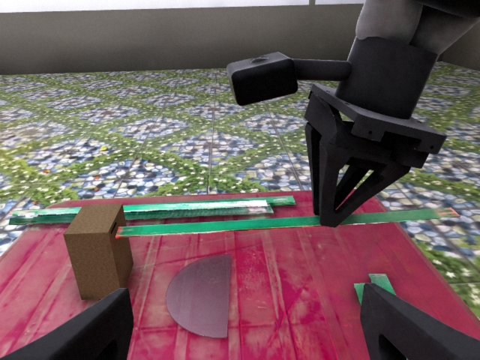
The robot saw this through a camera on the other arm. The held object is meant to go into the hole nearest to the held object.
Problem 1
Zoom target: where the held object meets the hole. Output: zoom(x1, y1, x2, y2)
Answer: zoom(70, 180, 170, 280)
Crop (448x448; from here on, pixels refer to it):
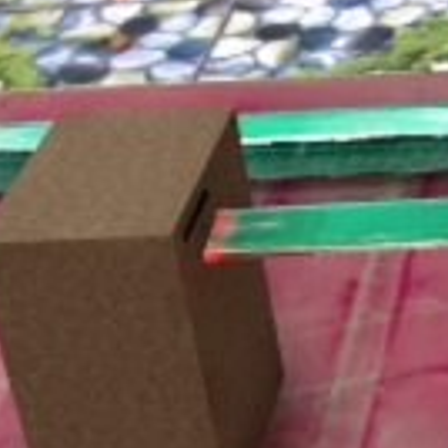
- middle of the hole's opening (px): [195, 214]
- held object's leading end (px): [210, 234]
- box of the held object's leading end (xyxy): [202, 210, 218, 260]
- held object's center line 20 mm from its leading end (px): [322, 228]
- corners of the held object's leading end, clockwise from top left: [217, 210], [218, 214], [203, 260], [202, 256]
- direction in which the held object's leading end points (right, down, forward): [-0.99, 0.05, -0.10]
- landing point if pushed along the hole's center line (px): [196, 235]

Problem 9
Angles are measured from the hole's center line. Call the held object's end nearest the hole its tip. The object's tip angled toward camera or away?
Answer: toward

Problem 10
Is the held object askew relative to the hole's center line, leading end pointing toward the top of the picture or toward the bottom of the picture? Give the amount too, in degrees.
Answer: 1 deg down
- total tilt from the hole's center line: 4 deg
